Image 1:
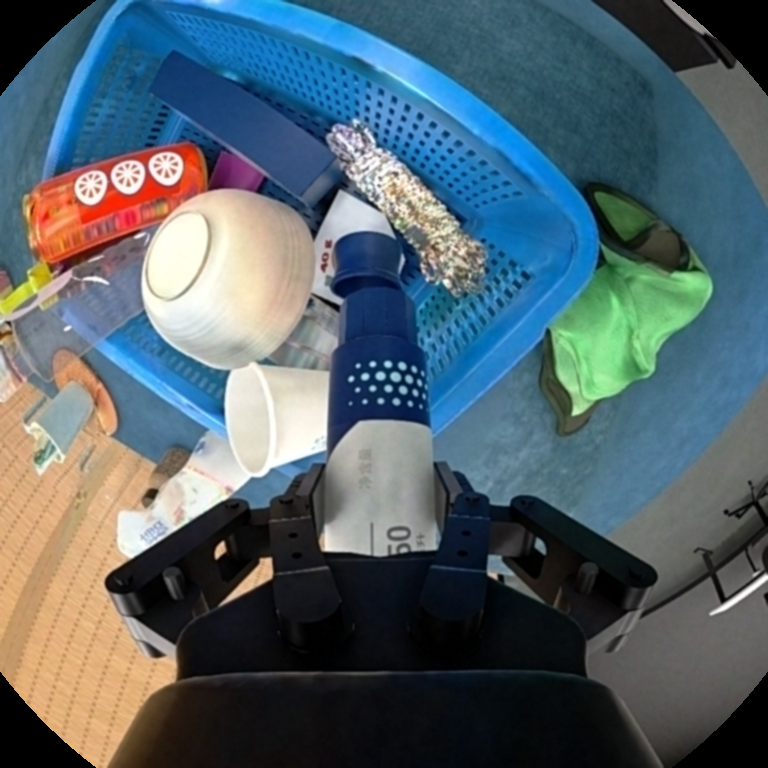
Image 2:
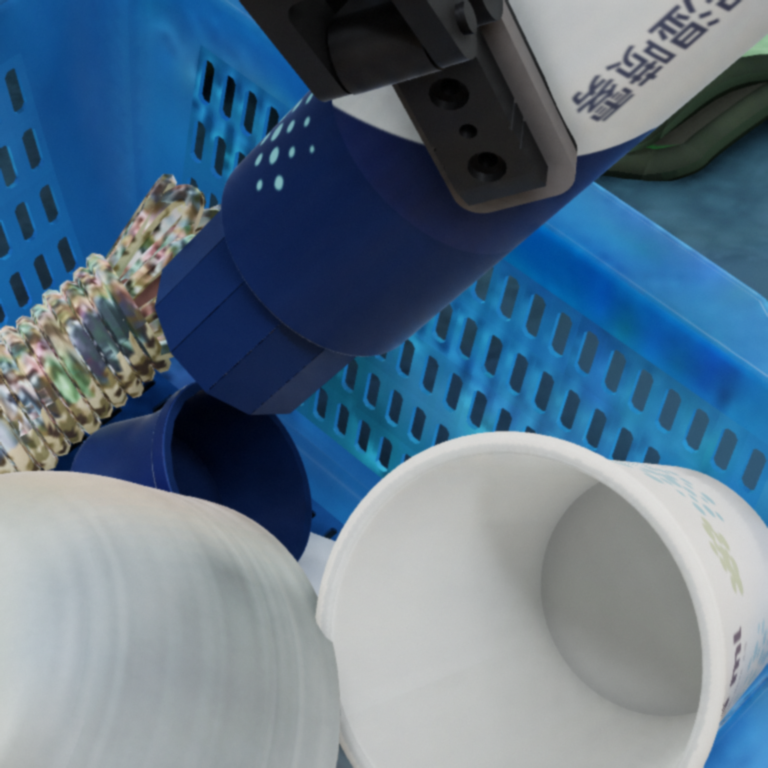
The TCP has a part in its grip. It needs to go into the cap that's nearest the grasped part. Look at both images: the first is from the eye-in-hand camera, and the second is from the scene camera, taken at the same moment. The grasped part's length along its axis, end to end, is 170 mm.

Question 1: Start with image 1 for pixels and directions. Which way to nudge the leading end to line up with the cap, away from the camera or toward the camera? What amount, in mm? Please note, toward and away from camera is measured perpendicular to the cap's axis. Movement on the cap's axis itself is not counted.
30 mm away

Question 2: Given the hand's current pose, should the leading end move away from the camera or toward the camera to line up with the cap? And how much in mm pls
30 mm away

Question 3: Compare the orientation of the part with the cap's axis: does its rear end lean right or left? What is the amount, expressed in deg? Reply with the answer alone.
1° right

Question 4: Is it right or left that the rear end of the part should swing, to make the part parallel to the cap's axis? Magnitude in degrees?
1° left

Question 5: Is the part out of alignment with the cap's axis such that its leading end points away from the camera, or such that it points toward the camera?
Away

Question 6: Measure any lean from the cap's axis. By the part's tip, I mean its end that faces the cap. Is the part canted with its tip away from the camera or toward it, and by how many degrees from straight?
Tip away from the camera, 14°

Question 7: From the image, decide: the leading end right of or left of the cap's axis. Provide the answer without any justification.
Right

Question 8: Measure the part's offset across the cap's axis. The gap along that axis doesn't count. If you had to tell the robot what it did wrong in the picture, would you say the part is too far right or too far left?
I'd say it's too far right.

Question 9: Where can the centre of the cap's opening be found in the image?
[366, 290]

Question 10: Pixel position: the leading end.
[378, 309]

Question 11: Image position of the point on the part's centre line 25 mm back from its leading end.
[378, 349]

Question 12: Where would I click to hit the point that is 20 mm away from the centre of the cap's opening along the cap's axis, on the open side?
[365, 318]

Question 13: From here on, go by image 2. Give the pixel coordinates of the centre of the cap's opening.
[240, 477]

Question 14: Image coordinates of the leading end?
[239, 331]

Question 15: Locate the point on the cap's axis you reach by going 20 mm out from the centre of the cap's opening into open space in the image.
[305, 448]

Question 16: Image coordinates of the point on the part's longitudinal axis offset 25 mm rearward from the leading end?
[305, 268]

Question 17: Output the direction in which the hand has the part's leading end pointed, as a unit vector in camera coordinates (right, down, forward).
[-0.59, 0.49, 0.64]

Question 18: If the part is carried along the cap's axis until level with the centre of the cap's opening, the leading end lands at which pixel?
[157, 372]

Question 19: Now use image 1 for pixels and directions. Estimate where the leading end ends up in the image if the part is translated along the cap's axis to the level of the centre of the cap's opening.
[379, 269]
